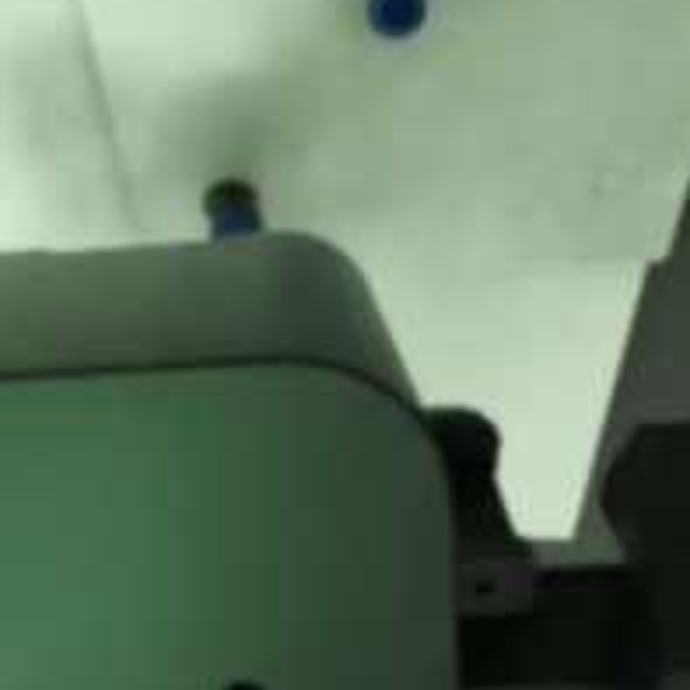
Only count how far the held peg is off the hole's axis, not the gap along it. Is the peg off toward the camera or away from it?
away
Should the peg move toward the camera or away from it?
toward
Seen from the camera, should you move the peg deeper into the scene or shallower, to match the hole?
Shallower
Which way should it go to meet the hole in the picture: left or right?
Left
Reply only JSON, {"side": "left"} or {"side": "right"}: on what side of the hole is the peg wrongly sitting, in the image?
{"side": "right"}
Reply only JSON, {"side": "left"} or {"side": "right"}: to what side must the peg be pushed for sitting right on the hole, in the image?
{"side": "left"}
